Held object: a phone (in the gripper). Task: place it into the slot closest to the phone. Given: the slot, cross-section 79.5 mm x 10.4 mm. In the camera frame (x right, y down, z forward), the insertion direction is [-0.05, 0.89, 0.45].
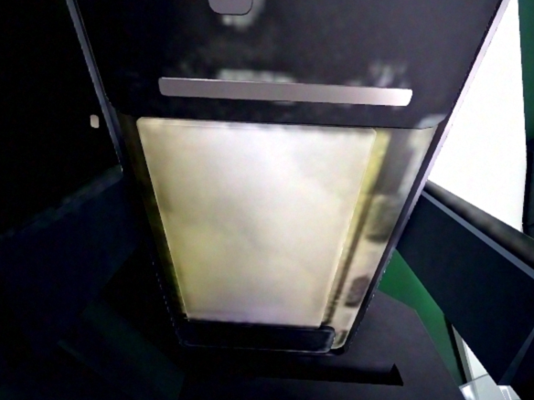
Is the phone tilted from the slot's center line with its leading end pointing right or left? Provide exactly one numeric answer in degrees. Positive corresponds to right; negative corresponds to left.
-1

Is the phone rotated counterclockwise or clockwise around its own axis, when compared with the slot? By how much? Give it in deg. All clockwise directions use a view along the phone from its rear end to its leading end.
0 degrees

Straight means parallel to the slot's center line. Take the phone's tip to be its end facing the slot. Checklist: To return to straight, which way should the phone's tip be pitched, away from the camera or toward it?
The tip should be pitched 7° toward the camera.
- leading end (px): [263, 343]
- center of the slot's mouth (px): [321, 369]
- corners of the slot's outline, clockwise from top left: [243, 353], [395, 362], [404, 386], [241, 375]
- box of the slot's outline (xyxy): [241, 353, 404, 386]
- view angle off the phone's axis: 24 degrees
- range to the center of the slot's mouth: 15.9 cm
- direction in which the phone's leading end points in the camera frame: [-0.04, 0.83, 0.55]

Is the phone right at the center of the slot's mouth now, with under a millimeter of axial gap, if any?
no
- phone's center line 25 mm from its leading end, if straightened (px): [265, 308]
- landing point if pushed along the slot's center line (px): [261, 364]
